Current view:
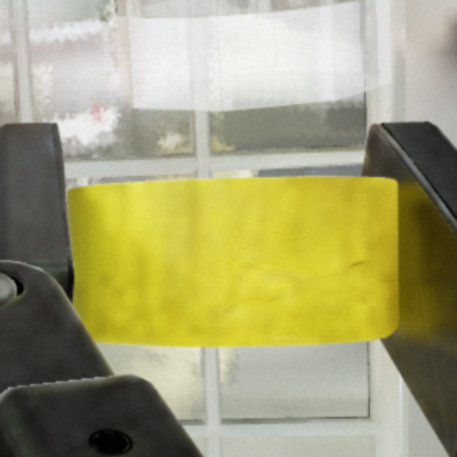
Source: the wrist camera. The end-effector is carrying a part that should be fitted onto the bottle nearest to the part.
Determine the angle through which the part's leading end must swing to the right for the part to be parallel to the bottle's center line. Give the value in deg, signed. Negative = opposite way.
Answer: -1

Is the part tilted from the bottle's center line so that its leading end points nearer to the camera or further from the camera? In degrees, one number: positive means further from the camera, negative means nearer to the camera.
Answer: 14

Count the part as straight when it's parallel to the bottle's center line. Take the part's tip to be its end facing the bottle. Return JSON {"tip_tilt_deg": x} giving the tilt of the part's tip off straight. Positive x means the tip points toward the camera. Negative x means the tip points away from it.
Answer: {"tip_tilt_deg": -14}

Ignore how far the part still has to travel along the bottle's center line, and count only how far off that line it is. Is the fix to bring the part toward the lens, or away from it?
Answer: Away from the lens, 6.8 mm.

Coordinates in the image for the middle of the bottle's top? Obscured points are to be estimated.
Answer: [251, 91]

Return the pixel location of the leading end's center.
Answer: [228, 184]

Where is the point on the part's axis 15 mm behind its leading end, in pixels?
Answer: [231, 325]

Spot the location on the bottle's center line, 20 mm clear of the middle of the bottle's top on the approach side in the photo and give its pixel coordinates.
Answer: [257, 268]

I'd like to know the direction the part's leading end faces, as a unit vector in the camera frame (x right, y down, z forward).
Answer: [-0.02, -1.00, -0.01]

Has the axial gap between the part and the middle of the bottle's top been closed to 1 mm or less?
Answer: No

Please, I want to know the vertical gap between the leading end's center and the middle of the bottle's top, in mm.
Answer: 8.9 mm

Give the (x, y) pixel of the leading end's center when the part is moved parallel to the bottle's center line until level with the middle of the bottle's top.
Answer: [225, 101]
